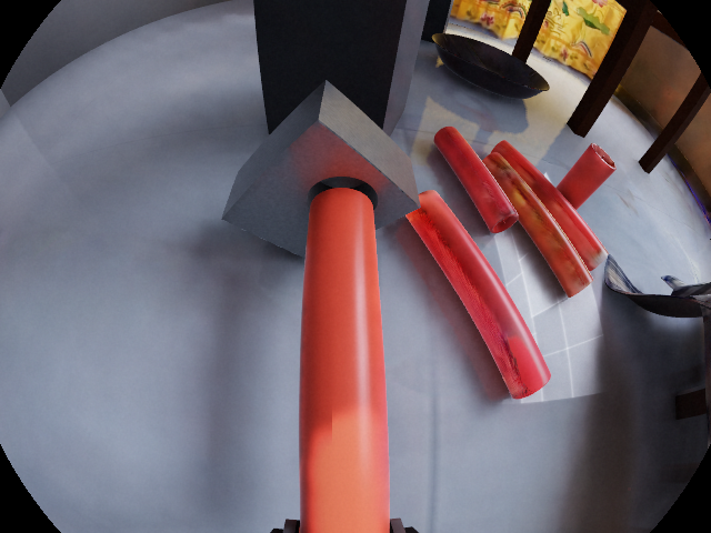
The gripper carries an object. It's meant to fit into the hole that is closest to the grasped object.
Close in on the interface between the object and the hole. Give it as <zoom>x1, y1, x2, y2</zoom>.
<zoom>160, 110, 530, 480</zoom>
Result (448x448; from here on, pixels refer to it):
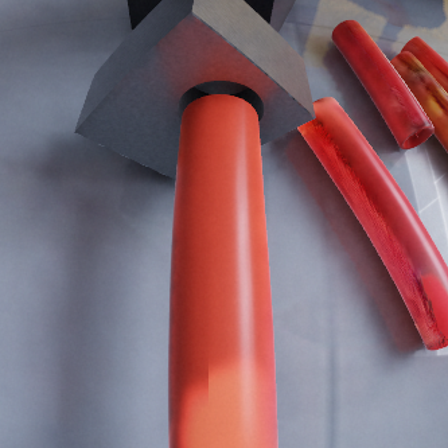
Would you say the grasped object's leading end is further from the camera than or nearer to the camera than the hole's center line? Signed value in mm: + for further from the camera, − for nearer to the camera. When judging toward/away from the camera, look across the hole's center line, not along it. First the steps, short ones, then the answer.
Leading end at [220, 120], hole at [220, 111]
Gap along the axis ≈ 3.3 mm
Pushed straight in, it lands at [220, 115]
Its miss has a component of 3.7 px further from the camera
Scale that way ≈ 1.3 px/mm
Offset = 3.7 / 1.3 = 2.8 mm
Final answer: 2.8
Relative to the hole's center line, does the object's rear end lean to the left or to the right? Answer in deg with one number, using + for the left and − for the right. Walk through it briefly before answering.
Leading end at [220, 120]
50 mm back along its center line: [218, 210]
If it were straight, that would be at [217, 211]
The difference has a component of 0.2 px to the right
At about 2.38 px/mm, that's 0.2 / 2.38 = 0.1 mm
Its rear end leans asin(0.1 / 50) = 0° that way
Final answer: 0
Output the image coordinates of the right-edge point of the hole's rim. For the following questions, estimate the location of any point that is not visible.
[263, 112]
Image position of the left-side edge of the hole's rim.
[177, 110]
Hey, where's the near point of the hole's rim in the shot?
[221, 79]
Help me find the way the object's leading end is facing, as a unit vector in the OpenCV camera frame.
[-0.01, -0.87, 0.49]
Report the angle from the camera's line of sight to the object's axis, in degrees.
49°
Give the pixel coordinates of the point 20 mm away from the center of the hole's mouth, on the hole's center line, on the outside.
[219, 143]
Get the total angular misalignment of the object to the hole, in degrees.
1°
